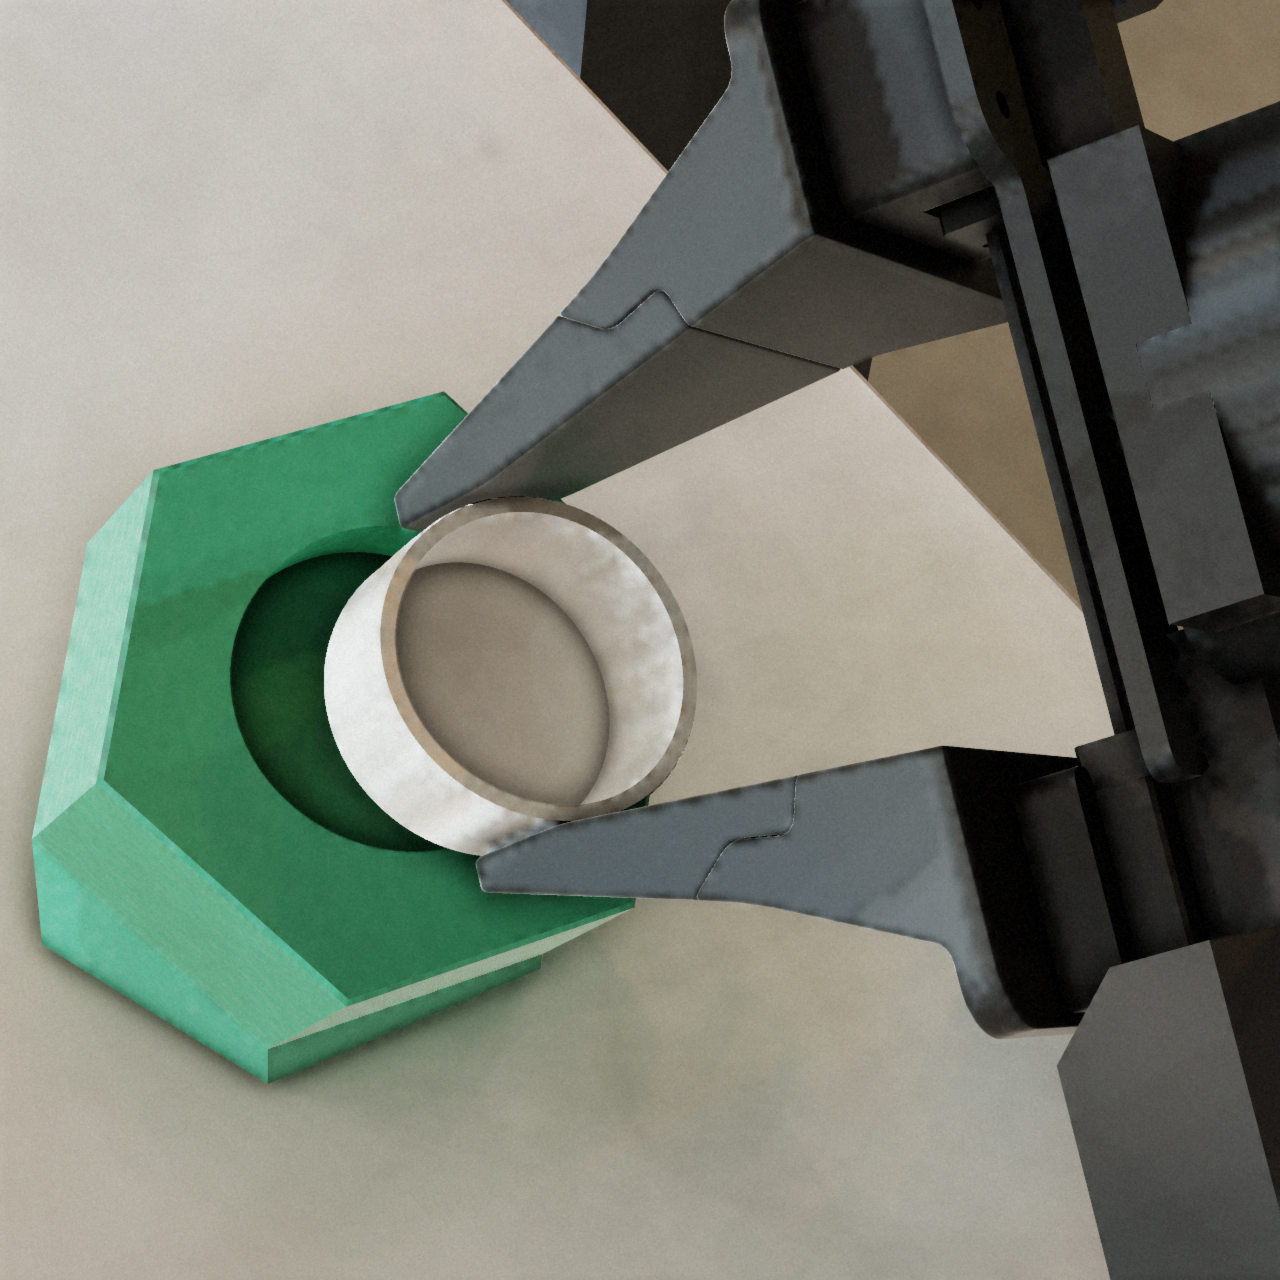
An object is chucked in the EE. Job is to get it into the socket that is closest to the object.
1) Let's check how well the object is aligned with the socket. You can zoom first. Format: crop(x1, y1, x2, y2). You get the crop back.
crop(90, 330, 760, 1000)
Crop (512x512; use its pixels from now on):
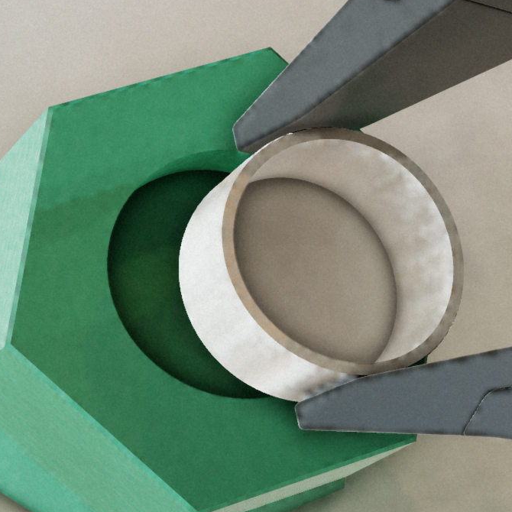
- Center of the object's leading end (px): (290, 287)
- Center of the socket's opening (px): (235, 274)
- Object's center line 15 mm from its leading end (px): (333, 259)
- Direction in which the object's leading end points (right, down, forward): [-0.46, 0.29, 0.84]
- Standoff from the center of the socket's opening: 9.4 mm
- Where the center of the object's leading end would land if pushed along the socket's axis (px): (269, 302)
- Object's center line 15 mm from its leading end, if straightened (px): (323, 264)
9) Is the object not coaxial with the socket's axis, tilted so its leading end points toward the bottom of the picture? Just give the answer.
Yes
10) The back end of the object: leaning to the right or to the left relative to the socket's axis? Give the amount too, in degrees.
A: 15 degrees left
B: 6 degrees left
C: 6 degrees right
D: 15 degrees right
C
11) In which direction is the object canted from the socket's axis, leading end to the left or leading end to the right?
Left
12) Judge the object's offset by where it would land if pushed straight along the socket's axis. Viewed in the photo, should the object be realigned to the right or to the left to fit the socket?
Left
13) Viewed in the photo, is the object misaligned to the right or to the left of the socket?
Right
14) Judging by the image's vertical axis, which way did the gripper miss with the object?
Down
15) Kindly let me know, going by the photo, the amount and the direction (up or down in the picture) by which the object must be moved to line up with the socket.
Up, 3.8 mm
